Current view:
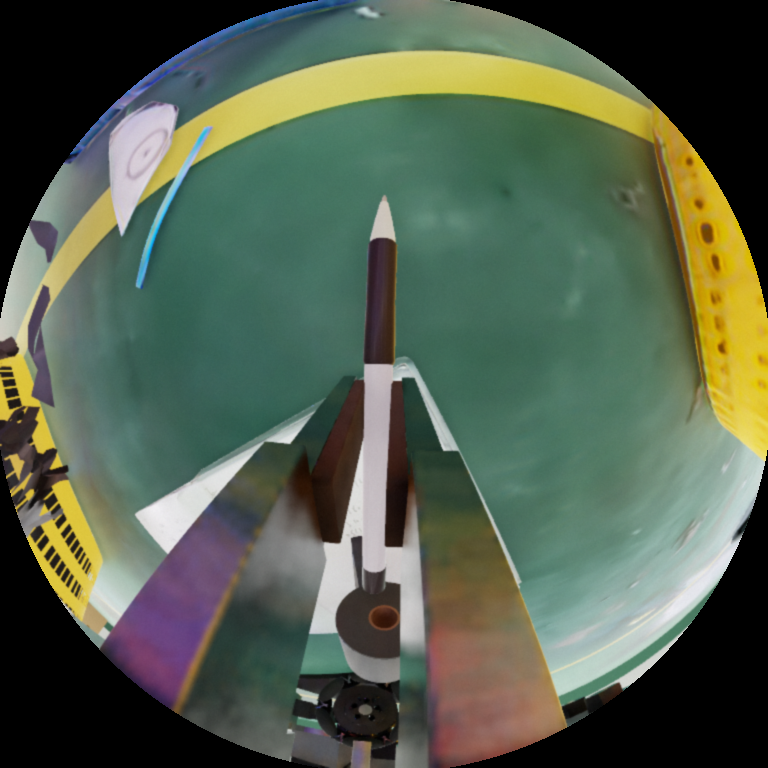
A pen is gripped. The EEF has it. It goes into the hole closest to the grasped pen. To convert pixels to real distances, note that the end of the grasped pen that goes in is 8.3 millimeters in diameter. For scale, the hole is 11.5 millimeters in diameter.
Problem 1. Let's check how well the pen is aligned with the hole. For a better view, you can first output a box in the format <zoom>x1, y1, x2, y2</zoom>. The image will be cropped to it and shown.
<zoom>310, 520, 440, 650</zoom>
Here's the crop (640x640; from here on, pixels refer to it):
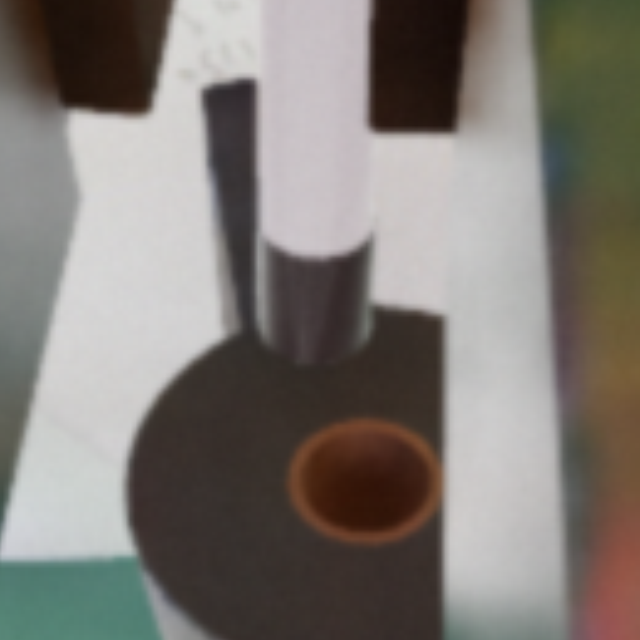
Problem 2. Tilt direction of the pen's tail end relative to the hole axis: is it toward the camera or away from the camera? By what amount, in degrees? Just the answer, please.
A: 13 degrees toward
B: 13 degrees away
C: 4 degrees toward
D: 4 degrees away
B
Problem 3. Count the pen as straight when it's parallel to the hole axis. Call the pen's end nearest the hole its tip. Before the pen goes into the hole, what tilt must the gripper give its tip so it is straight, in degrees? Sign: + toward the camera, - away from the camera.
-13°
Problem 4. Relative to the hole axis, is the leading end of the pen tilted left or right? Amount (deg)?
0 degrees
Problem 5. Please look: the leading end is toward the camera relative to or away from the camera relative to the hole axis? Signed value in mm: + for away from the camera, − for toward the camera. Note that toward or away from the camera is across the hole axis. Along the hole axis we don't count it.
-0.4
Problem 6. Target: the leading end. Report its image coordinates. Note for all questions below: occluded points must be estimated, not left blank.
[314, 335]
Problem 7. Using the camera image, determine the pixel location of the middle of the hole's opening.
[366, 480]
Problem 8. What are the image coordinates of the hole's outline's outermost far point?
[366, 429]
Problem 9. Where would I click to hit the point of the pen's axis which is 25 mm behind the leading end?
[319, 80]
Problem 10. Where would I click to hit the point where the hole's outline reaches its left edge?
[300, 479]
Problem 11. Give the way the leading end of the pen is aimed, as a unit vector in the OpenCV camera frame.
[-0.03, 1.00, 0.02]
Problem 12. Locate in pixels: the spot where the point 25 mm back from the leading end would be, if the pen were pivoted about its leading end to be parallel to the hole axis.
[313, 135]
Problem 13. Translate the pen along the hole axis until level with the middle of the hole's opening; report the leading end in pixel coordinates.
[316, 482]
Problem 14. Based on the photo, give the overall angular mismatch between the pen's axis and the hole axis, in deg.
13 degrees
